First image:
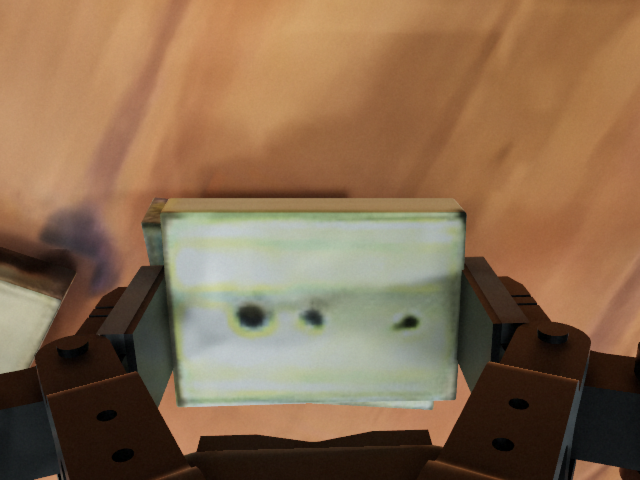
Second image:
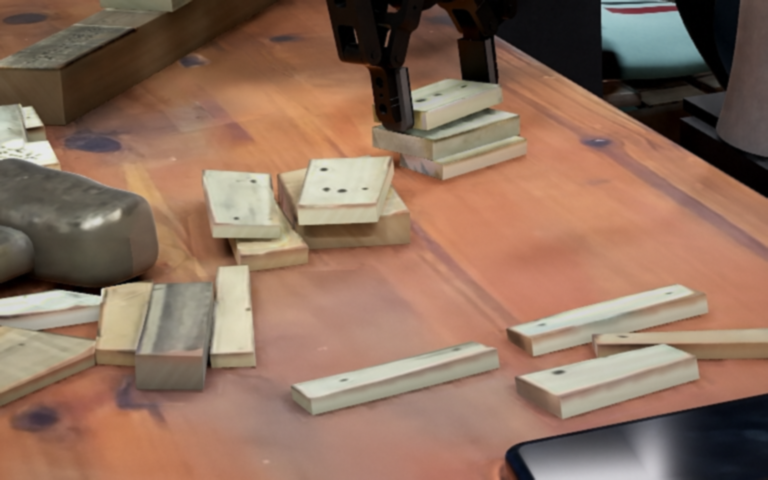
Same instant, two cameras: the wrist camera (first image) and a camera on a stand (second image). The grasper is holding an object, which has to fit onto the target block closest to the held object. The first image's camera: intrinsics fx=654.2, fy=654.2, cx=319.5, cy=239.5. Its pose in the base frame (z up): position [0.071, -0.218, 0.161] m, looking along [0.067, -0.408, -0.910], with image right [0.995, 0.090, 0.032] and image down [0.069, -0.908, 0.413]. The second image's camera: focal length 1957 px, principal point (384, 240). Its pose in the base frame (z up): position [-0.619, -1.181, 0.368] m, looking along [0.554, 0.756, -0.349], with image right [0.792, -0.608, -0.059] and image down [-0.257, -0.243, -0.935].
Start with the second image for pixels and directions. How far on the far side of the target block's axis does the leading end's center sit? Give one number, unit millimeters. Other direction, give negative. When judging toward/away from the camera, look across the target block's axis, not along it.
+9.7

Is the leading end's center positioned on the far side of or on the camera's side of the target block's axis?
Far side

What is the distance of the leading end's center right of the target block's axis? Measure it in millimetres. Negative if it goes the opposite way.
-4.3

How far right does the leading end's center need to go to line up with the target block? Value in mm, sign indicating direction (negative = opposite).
+4.3
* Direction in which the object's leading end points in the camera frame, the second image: [0.13, 0.94, 0.31]
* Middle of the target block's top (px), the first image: (298, 323)
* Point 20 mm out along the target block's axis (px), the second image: (444, 88)
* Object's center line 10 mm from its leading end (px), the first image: (312, 311)
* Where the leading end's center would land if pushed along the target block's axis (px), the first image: (312, 287)
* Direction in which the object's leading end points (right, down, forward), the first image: [-0.01, -0.34, 0.94]
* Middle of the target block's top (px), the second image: (446, 120)

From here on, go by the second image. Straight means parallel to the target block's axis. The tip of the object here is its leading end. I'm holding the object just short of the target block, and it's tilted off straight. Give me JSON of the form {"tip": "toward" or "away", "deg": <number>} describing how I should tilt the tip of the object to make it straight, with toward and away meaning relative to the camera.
{"tip": "away", "deg": 2}

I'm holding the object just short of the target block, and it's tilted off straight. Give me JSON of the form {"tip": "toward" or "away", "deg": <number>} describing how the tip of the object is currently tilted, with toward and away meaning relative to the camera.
{"tip": "toward", "deg": 2}
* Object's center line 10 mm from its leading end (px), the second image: (436, 96)
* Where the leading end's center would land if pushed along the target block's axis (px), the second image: (438, 116)
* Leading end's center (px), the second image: (438, 112)
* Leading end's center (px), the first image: (312, 292)

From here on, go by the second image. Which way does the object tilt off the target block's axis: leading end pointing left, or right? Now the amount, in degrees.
Right, 4°

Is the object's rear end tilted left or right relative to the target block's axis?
Left

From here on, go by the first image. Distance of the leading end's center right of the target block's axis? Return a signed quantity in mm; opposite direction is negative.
+3.7
